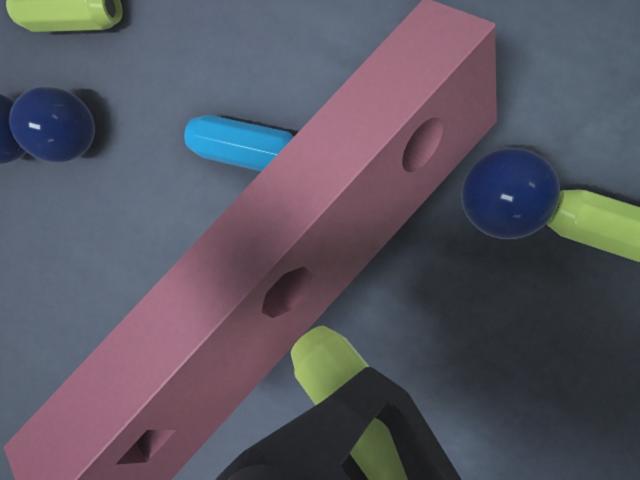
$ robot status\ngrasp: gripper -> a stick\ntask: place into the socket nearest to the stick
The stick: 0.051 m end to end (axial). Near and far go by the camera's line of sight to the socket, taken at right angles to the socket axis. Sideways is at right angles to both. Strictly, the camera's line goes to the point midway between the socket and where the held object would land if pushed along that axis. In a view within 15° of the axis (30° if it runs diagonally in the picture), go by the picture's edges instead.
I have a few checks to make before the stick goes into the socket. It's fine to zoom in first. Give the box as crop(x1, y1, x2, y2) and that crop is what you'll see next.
crop(170, 210, 440, 480)
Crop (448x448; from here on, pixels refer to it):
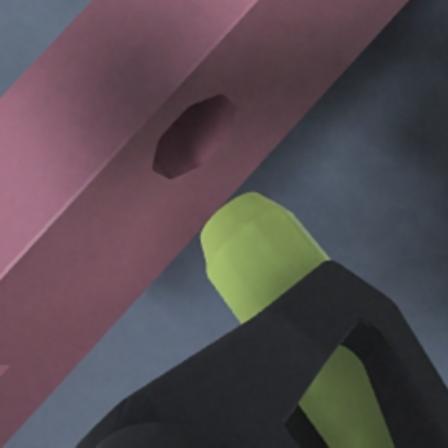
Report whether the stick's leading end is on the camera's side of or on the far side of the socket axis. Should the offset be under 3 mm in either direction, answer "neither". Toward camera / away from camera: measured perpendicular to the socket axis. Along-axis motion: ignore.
far side
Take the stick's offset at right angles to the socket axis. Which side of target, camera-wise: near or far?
Far.
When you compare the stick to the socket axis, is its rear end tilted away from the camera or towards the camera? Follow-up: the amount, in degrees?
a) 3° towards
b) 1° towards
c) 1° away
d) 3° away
d
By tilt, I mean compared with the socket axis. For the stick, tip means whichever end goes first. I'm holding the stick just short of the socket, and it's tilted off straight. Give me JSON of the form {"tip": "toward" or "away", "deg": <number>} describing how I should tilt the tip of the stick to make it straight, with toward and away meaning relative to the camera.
{"tip": "away", "deg": 3}
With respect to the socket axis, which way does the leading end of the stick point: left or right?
right
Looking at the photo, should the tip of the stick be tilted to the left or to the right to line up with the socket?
To the left.
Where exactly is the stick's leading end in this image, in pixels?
(229, 216)
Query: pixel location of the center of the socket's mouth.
(195, 137)
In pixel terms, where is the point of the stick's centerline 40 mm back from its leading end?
(374, 404)
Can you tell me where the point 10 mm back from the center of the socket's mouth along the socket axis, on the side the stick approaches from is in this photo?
(229, 172)
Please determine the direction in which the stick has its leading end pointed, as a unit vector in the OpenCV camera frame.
[-0.59, -0.64, 0.49]
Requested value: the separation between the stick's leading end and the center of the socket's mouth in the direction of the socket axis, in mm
12 mm
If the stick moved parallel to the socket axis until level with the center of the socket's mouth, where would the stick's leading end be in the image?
(189, 173)
